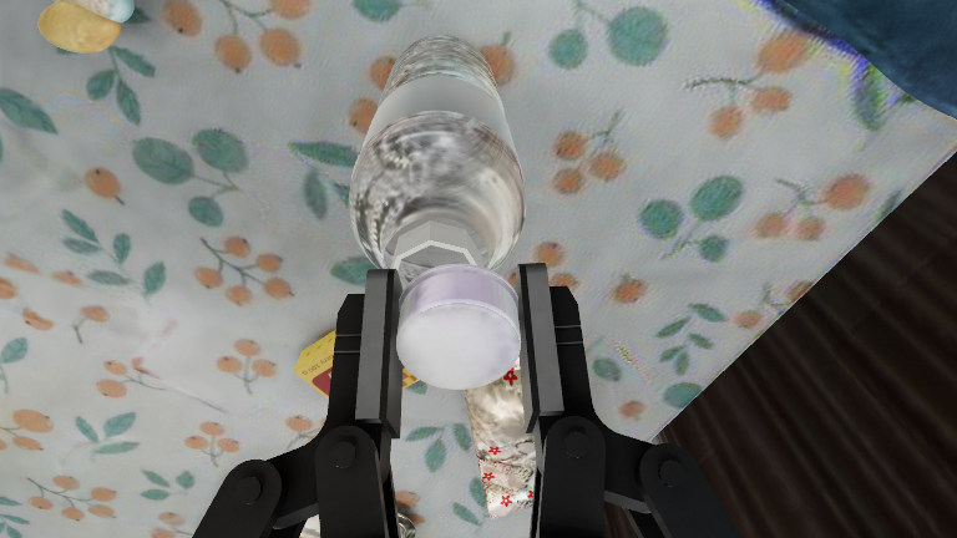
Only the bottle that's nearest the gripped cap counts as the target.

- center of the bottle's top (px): (436, 282)
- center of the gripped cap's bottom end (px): (459, 311)
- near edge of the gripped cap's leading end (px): (459, 262)
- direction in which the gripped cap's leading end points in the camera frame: [-0.03, -0.60, 0.80]
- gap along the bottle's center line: 0.009 m
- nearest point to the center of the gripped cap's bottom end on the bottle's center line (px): (435, 301)
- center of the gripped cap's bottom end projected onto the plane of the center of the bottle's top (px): (458, 292)
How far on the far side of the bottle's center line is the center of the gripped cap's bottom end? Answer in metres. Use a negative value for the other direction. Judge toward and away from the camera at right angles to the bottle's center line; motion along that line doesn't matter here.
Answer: 0.003
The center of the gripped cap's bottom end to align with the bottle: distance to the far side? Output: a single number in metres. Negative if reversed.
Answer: -0.003
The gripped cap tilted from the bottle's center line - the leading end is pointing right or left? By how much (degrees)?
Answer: right, 0.9°
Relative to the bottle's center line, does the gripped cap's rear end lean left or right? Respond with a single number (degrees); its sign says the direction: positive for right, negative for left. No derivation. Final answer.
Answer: -0.9
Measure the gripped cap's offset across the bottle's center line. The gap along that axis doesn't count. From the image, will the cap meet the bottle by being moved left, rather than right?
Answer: Yes
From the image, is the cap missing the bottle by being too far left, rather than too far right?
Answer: No
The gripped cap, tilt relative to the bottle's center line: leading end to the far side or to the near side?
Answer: near side
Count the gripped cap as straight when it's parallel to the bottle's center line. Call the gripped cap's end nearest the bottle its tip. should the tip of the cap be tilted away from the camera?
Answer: yes
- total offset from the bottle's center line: 0.007 m
